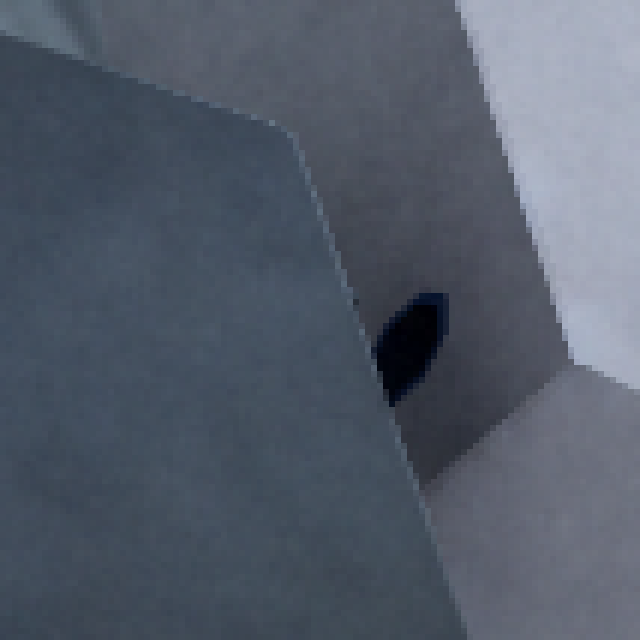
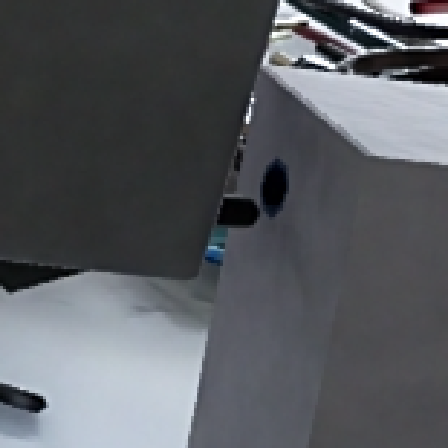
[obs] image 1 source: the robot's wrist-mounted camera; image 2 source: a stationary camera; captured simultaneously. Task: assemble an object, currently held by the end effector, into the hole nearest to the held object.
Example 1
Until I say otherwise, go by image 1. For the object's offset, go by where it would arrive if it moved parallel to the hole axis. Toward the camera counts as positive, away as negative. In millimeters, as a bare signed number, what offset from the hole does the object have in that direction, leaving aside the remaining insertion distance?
-2.6

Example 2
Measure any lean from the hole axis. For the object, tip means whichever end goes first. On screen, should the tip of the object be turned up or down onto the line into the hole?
down

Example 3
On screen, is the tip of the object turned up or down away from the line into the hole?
up
